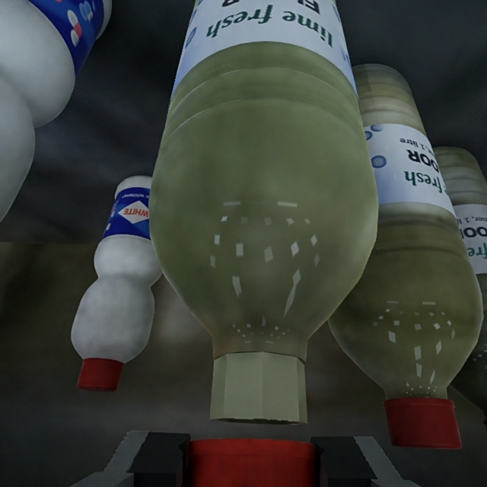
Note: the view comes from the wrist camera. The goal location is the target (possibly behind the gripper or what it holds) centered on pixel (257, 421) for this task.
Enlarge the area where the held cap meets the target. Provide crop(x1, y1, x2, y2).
crop(140, 267, 360, 487)
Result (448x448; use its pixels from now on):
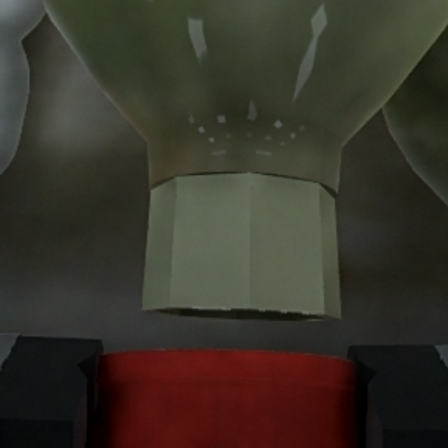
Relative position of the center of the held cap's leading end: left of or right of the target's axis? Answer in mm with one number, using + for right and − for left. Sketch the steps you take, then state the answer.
Leading end at (225, 360), target at (240, 315)
Gap along the axis ≈ 5.0 mm
Pushed straight on, it lands at (226, 313)
Its miss has a component of 14.2 px left
Scale that way ≈ 7.92 px/mm
Offset = 14.2 / 7.92 = 1.8 mm
Answer: -1.8
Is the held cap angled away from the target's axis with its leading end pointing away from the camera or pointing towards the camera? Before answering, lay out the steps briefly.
If it were straight, the held cap would be seen about 90° from end-on
It's seen about 86° from end-on
Its rear end leans 90 - 86 = 4° towards the camera, so its leading end points away from the camera
Answer: away
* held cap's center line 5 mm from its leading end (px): (224, 410)
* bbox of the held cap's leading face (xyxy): [96, 348, 355, 369]
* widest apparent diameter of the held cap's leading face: 259 px
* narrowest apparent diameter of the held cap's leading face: 21 px
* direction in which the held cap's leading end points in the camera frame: [0.02, -0.82, 0.58]
